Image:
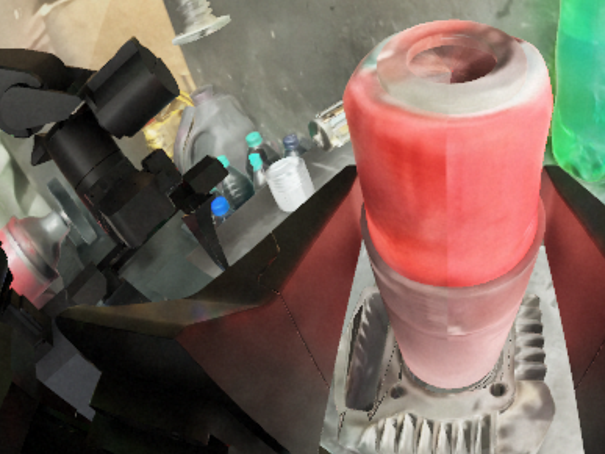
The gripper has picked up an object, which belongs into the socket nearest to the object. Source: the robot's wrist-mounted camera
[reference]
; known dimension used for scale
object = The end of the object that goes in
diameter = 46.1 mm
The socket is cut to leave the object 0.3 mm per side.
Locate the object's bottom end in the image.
x=450, y=339
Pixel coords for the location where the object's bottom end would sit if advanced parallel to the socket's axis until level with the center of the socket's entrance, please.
x=455, y=365
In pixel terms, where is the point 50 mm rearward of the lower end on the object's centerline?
x=451, y=291
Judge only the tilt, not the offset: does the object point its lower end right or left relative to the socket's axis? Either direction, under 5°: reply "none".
none
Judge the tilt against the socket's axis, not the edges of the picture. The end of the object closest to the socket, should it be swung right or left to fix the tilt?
It should be swung right.
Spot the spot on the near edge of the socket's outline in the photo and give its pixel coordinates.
x=456, y=392
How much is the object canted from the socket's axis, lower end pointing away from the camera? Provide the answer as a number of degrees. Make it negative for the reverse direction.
11
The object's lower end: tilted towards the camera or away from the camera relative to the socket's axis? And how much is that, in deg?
Away, 11°
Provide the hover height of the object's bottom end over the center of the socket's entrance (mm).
28 mm
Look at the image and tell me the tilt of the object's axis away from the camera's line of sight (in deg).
19°
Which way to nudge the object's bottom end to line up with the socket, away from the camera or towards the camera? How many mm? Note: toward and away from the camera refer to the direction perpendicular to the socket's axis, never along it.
Away, 9 mm
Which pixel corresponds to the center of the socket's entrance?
x=449, y=351
